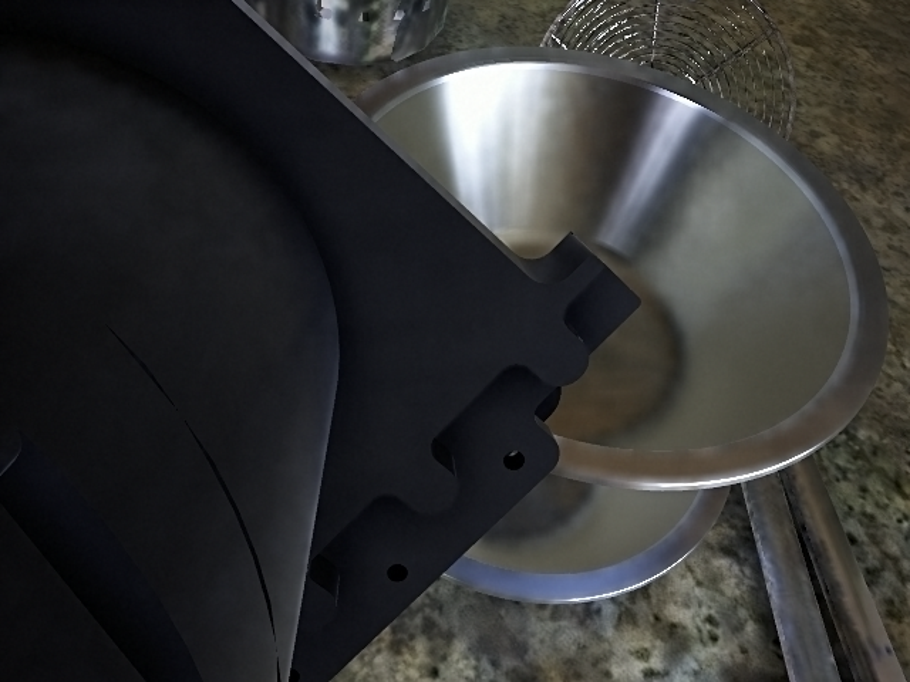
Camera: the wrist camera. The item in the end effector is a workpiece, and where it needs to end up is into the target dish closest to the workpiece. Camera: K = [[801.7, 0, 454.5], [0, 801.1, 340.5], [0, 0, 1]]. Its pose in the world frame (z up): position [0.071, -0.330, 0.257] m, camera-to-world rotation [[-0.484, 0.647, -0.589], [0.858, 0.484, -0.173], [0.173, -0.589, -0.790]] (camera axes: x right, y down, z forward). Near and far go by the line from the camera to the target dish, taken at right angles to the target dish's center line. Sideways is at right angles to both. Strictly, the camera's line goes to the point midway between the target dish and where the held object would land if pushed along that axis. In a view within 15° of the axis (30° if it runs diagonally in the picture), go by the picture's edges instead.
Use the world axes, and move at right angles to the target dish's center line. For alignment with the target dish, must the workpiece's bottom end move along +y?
No

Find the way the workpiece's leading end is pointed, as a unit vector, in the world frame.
[0.00, 0.03, -1.00]

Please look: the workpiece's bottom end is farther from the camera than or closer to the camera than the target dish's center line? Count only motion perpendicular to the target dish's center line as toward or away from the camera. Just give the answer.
Closer

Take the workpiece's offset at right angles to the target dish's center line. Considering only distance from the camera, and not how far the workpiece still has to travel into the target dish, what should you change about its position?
Move it farther from the camera

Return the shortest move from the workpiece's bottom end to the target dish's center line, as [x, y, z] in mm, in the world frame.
[-6.3, -1.6, 0.0]

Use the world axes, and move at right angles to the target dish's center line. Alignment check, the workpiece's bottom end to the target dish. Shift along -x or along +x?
-x

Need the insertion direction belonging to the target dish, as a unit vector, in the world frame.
[0.00, 0.00, -1.00]

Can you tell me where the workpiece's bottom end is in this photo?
(551, 339)

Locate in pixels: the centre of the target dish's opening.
(528, 383)

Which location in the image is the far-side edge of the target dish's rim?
(585, 259)

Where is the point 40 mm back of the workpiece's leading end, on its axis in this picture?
(590, 242)

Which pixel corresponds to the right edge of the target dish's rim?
(713, 467)

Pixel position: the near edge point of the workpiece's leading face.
(506, 440)

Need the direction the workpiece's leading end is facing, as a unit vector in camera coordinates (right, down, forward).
[-0.15, 0.60, 0.79]

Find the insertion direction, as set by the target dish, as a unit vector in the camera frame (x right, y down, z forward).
[-0.17, 0.59, 0.79]

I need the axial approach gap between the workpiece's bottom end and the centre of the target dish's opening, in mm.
32 mm

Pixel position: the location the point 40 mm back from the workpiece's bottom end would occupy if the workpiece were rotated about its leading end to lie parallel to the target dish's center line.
(595, 244)

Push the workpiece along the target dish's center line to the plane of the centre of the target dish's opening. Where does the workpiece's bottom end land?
(524, 399)

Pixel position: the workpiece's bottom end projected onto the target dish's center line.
(555, 323)

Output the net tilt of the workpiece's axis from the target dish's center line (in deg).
2°
